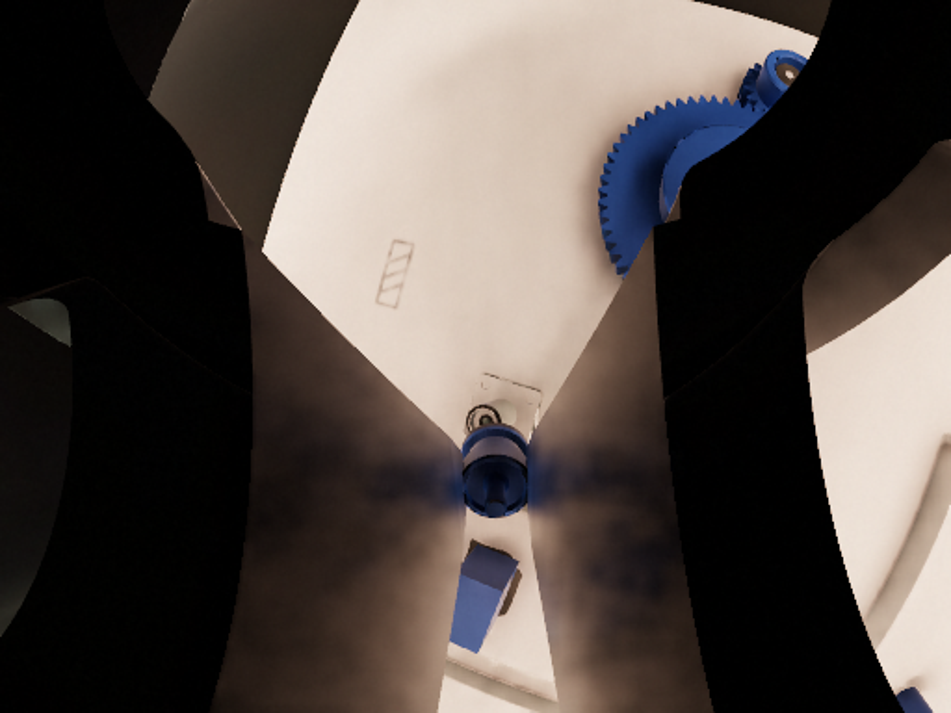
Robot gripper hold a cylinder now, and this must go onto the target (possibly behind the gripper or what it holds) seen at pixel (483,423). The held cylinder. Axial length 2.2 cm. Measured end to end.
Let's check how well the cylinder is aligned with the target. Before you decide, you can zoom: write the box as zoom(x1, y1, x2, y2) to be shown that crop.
zoom(380, 360, 570, 550)
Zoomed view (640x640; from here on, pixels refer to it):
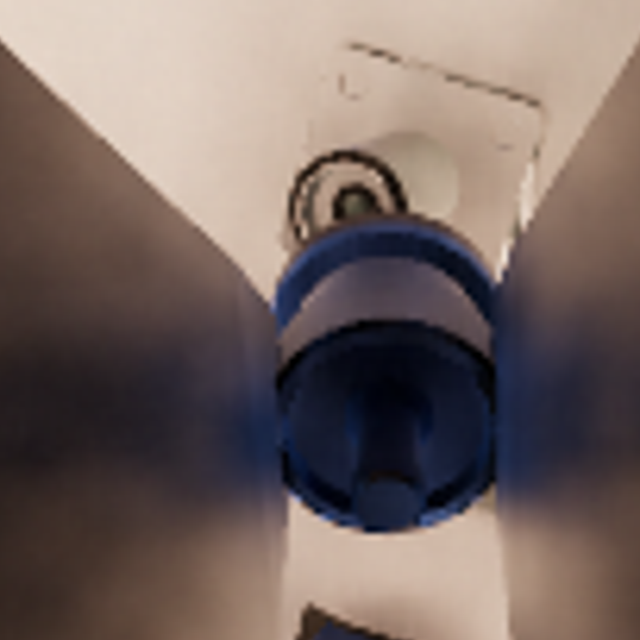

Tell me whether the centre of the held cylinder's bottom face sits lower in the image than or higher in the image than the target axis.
Lower

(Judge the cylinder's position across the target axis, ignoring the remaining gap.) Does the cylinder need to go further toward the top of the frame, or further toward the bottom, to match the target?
Further toward the top

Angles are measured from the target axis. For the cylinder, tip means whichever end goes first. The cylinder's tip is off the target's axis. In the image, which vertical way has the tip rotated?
Up

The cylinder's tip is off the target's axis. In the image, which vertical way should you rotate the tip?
Down

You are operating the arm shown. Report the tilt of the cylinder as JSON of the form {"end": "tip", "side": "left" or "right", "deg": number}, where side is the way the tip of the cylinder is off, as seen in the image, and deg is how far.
{"end": "tip", "side": "left", "deg": 16}

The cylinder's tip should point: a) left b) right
b
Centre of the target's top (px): (345, 212)
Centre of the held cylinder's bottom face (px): (387, 315)
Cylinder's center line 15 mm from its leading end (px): (388, 431)
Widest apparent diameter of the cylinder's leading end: 233 px
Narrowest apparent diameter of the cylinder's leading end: 208 px
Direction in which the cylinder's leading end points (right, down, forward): [0.04, -0.21, 0.98]
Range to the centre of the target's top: 9.8 cm
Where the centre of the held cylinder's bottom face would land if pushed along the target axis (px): (409, 298)
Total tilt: 20 degrees
